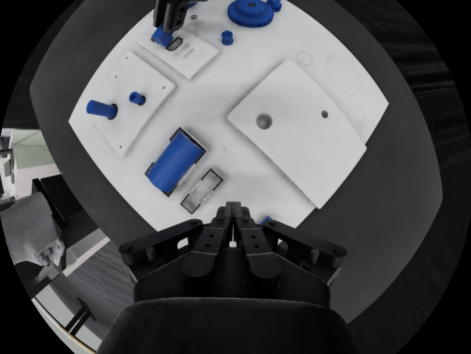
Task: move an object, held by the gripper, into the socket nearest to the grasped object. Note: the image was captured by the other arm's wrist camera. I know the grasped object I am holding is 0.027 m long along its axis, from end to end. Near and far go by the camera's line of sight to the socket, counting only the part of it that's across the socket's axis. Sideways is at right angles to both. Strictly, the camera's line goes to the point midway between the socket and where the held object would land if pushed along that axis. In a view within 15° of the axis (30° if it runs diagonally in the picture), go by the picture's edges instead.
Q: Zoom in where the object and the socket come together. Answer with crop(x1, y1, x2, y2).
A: crop(120, 0, 220, 100)
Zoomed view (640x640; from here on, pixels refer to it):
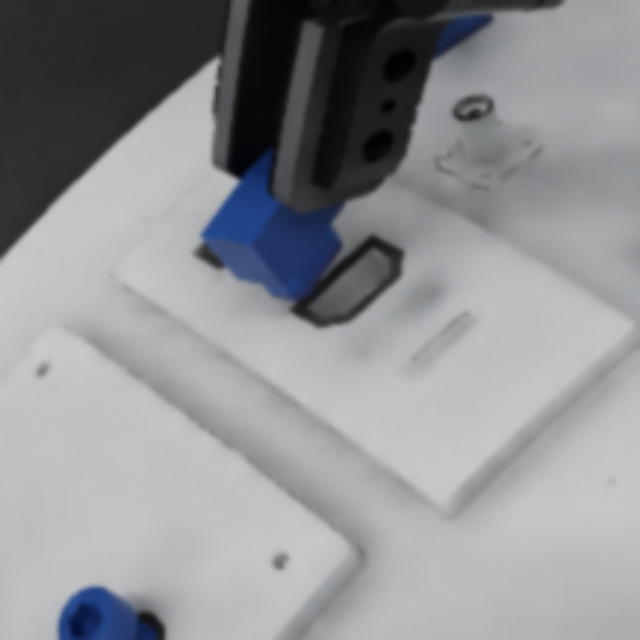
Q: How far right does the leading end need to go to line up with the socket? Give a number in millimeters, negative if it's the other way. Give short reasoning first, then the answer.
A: Leading end at (310, 267), socket at (352, 284)
Gap along the axis ≈ 8.0 mm
Pushed straight in, it lands at (324, 288)
Its miss has a component of 25.7 px left
Scale that way ≈ 5.12 px/mm
Offset = 25.7 / 5.12 = 5.0 mm
Answer: 5.0
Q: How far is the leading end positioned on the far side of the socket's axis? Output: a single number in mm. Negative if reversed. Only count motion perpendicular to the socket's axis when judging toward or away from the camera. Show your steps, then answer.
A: Leading end at (310, 267), socket at (352, 284)
Gap along the axis ≈ 8.0 mm
Pushed straight in, it lands at (324, 288)
Its miss has a component of 11.5 px away from the camera
Scale that way ≈ 3.3 px/mm
Offset = 11.5 / 3.3 = 3.5 mm
Answer: 3.5
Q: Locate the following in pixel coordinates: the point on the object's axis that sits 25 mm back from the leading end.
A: (260, 199)
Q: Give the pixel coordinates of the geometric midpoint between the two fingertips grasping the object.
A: (302, 146)
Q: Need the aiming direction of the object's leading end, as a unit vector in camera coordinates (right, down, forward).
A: [0.01, -0.20, 0.98]
